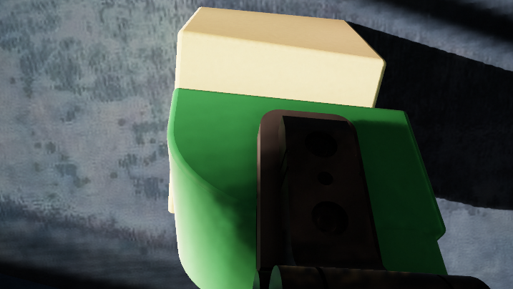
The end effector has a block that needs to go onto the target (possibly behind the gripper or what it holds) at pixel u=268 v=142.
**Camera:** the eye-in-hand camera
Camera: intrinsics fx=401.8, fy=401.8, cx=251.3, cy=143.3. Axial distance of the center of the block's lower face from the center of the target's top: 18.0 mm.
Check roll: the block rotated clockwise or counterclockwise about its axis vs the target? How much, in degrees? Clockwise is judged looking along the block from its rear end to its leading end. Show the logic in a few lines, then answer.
Across its leading end, its midline runs from (178, 163) to (369, 173)
Matched to the target, that would run from (178, 162) to (369, 173)
So it's rolled about 1° counterclockwise
=> counterclockwise, 1°
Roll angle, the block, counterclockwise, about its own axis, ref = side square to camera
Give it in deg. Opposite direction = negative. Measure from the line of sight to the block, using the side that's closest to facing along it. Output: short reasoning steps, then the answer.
Across its leading end, its midline runs from (178, 163) to (369, 173)
Square to the camera, that would run from (180, 173) to (374, 162)
So it's rolled about 11° clockwise
=> -11
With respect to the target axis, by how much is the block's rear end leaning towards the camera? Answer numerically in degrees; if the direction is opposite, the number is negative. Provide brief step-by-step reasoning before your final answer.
Leading end at (276, 168)
10 mm back along its center line: (277, 194)
If it were straight, that would be at (278, 184)
The difference has a component of 11.5 px farther from the camera
At about 2.75 px/mm, that's 11.5 / 2.75 = 4.2 mm
Its rear end leans asin(4.2 / 10) = 25° that way, so its leading end points closer to the camera
=> -25
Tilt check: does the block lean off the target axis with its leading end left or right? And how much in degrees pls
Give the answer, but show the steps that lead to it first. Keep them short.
Leading end at (276, 168)
10 mm back along its center line: (277, 194)
If it were straight, that would be at (278, 184)
The difference has a component of 1.9 px left
At about 3.28 px/mm, that's 1.9 / 3.28 = 0.6 mm
Its rear end leans asin(0.6 / 10) = 3° that way, so its leading end points right
=> right, 3°
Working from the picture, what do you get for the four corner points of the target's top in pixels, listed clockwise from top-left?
(172, 30), (390, 54), (343, 229), (167, 215)
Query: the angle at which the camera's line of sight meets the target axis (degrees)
27°
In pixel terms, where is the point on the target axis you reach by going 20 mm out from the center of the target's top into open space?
(271, 170)
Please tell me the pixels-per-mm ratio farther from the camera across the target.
2.5
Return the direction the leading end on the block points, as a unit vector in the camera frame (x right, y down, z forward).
[-0.01, -0.78, 0.62]
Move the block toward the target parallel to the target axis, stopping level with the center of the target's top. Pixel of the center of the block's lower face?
(272, 143)
